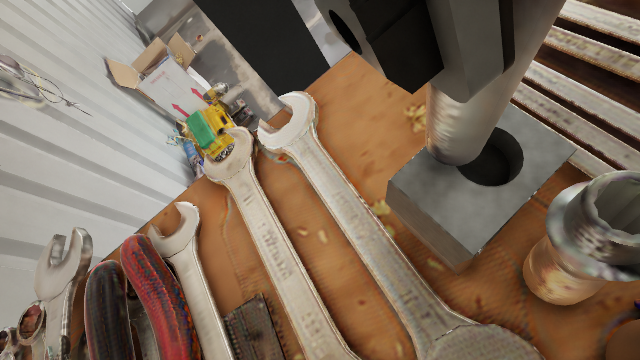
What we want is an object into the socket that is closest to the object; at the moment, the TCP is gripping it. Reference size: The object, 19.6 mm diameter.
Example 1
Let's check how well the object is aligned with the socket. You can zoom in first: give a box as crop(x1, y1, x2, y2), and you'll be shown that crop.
crop(310, 10, 560, 260)
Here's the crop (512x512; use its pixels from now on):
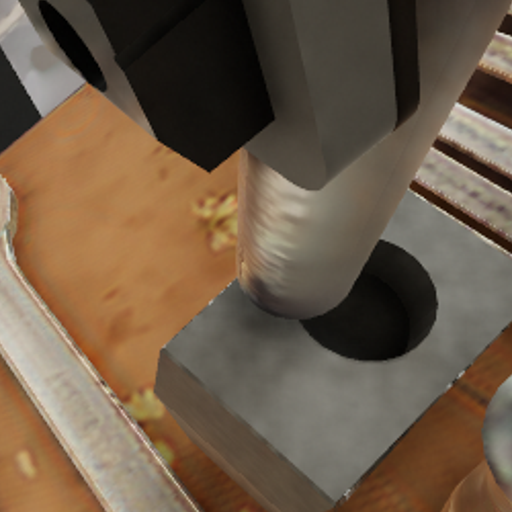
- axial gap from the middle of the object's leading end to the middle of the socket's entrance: 3.4 mm
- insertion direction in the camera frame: [0.14, 0.33, 0.93]
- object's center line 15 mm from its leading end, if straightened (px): x=318, y=220
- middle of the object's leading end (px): x=295, y=264
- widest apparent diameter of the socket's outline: 148 px
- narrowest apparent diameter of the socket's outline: 123 px
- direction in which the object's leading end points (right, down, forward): [0.30, 0.17, 0.94]
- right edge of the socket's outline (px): x=436, y=292

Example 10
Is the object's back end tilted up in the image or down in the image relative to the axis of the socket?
down

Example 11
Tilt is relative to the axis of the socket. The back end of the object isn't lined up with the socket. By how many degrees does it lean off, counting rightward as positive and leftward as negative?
-9°

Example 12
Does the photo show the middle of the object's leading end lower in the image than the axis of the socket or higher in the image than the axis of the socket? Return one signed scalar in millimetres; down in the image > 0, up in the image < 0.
-5.3

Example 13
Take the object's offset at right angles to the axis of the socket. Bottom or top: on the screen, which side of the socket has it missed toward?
top
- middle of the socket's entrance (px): x=363, y=296
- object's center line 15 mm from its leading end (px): x=303, y=236
